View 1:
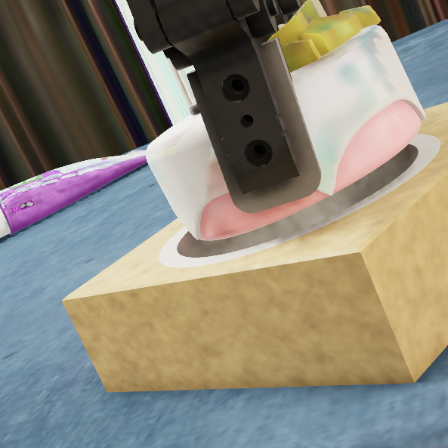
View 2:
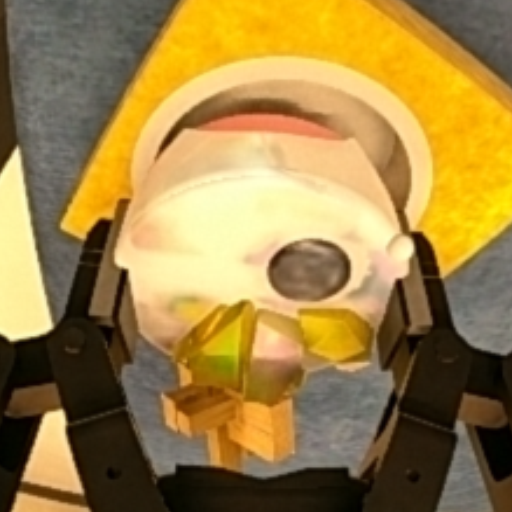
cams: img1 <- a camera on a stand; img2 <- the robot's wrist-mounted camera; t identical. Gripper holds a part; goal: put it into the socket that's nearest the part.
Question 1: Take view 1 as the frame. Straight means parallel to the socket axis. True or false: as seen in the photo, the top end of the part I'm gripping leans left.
True
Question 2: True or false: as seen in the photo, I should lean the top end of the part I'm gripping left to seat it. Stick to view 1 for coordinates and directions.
False
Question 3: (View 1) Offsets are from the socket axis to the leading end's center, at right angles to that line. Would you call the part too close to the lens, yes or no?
Yes
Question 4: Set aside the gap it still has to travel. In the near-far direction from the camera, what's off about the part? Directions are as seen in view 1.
It's too near the camera.
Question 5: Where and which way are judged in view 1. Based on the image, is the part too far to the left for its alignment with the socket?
No
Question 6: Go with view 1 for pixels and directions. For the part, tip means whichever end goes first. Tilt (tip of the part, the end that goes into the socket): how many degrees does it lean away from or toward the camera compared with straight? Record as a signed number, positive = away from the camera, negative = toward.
-2°
